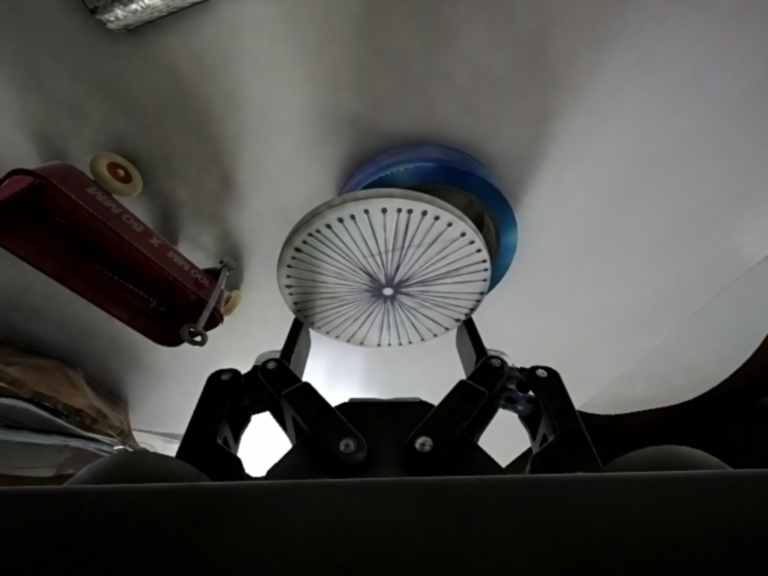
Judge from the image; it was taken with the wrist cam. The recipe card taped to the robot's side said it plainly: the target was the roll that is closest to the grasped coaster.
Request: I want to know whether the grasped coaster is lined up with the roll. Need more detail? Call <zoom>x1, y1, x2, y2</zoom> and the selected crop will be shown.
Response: <zoom>140, 50, 560, 470</zoom>
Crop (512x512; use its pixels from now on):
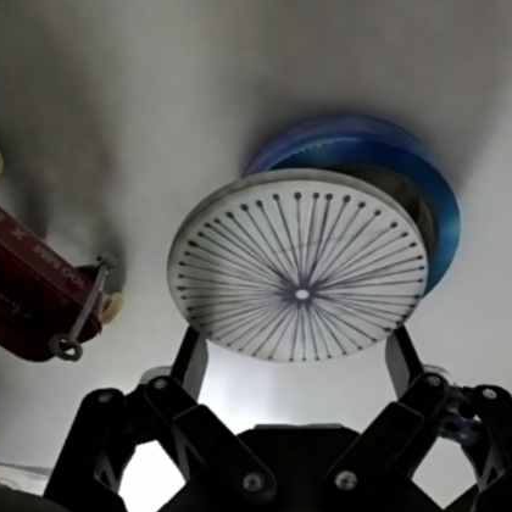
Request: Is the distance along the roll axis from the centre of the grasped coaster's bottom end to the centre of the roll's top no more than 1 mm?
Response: no
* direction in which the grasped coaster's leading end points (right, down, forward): [-0.02, -0.72, 0.69]
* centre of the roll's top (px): (343, 251)
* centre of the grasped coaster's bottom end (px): (297, 278)
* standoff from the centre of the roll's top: 10.3 mm
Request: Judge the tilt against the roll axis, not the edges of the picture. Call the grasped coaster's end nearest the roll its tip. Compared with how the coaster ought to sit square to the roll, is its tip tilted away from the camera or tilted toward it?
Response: Toward it
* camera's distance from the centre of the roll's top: 18.3 cm
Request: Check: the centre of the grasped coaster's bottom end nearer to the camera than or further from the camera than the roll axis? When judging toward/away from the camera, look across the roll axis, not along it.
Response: further
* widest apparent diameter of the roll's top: 235 px
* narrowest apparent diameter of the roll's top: 187 px
